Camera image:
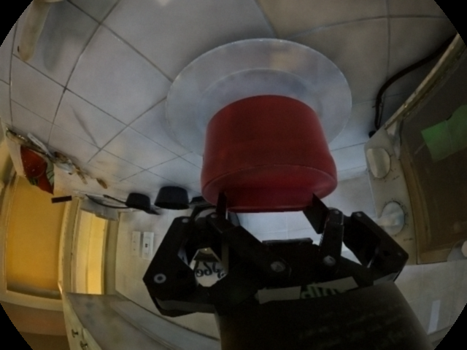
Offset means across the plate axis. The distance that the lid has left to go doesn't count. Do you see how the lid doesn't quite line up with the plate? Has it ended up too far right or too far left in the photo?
It's ended up too far right.
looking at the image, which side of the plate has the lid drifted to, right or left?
right
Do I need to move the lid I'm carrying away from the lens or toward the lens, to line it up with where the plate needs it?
I need to move it away from the lens.
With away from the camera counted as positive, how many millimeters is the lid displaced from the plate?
-8.9 mm
